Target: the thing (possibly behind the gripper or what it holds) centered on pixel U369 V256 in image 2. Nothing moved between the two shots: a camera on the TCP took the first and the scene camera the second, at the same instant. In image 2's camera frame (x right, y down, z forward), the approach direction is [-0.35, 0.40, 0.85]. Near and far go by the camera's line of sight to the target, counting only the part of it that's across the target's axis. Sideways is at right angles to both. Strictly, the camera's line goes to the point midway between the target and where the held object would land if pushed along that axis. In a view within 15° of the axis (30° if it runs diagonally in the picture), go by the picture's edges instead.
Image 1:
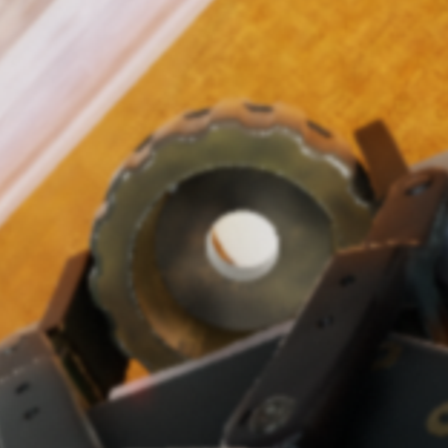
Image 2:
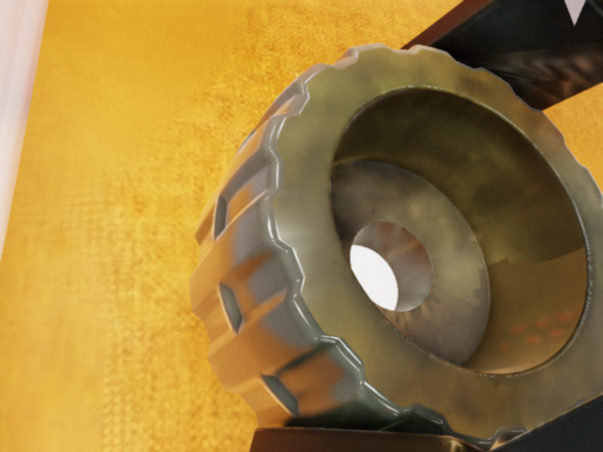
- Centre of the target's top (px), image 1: [284, 222]
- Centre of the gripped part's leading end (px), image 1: [245, 233]
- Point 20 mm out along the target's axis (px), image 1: [282, 240]
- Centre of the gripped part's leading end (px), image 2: [358, 286]
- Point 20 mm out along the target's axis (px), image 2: [425, 212]
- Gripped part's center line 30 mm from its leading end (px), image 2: [462, 221]
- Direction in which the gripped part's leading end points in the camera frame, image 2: [-0.38, 0.38, 0.84]
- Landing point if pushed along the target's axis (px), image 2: [350, 292]
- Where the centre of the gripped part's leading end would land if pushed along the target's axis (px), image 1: [246, 230]

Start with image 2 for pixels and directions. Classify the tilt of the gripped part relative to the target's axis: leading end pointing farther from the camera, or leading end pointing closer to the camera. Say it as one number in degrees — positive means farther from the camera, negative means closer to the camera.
-1

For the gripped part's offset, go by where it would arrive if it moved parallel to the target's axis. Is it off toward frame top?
No

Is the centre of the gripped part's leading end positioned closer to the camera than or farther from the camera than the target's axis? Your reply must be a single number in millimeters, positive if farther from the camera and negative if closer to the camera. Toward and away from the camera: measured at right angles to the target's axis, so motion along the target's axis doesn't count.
-8.2

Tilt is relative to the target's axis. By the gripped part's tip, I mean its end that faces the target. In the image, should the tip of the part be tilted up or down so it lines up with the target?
down

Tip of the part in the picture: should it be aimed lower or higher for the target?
lower
